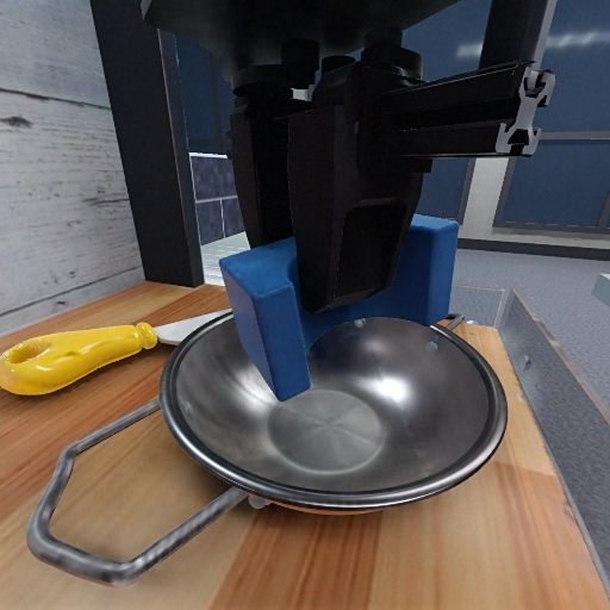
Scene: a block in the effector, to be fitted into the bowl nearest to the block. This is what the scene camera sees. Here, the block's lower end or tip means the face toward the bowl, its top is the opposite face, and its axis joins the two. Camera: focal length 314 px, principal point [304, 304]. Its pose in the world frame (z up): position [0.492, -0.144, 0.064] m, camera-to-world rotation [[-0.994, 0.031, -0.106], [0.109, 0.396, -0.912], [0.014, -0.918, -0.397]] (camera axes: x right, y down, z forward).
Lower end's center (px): [345, 332]
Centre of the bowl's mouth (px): [329, 353]
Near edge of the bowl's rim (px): [315, 488]
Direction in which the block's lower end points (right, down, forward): [0.14, 0.86, 0.49]
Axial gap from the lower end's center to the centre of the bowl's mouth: 6.1 mm
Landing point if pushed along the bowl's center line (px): [343, 349]
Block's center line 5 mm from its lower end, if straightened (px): [346, 318]

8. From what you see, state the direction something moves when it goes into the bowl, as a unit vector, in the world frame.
[0.00, 0.00, -1.00]

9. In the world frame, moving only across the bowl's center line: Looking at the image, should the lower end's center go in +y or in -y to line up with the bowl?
+y

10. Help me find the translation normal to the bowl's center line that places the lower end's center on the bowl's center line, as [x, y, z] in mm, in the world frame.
[5.1, 2.3, 0.0]

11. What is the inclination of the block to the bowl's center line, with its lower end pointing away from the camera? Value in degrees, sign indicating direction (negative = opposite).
7

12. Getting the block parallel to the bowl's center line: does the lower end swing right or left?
Left

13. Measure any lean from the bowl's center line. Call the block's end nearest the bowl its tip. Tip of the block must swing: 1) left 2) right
1

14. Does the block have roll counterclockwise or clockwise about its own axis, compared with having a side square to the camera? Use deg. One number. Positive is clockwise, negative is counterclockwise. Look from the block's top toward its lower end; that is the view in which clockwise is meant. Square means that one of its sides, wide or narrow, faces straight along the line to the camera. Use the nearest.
-32

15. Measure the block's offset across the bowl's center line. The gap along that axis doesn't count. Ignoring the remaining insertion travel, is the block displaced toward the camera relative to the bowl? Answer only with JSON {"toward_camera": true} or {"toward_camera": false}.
{"toward_camera": false}
